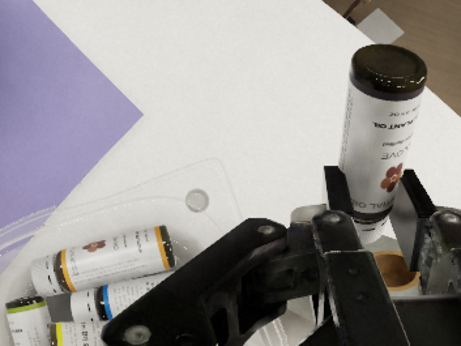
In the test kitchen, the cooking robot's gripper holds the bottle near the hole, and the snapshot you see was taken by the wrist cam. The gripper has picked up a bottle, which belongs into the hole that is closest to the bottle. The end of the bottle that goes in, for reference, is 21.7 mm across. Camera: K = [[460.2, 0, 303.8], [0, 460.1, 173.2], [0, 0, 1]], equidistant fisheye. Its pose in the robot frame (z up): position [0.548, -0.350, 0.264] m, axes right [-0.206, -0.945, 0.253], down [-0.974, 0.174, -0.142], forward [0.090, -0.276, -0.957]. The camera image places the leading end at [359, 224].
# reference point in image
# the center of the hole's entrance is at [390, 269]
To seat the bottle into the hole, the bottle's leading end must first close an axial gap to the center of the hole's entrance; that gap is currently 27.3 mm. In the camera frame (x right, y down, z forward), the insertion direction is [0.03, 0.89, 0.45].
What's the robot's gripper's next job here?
Tilt the bottle's back end 7° left and 18° to the far side, pivoting on its leading end. Shift the bottle 15 mm right and 5 mm to the far side. Then push it straight in.
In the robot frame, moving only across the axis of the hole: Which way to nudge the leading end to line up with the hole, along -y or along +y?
-y
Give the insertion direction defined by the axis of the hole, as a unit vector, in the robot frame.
[-0.84, 0.00, -0.55]
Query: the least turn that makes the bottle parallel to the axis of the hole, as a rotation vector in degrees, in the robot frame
[1, 19, -2]
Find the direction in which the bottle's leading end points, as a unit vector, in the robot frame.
[-0.61, -0.04, -0.79]
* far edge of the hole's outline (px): [390, 254]
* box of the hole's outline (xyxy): [363, 254, 416, 287]
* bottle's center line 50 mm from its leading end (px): [377, 133]
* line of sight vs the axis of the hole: 52°
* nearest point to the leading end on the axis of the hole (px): [394, 219]
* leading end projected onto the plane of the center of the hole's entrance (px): [357, 275]
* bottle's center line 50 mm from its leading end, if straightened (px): [361, 109]
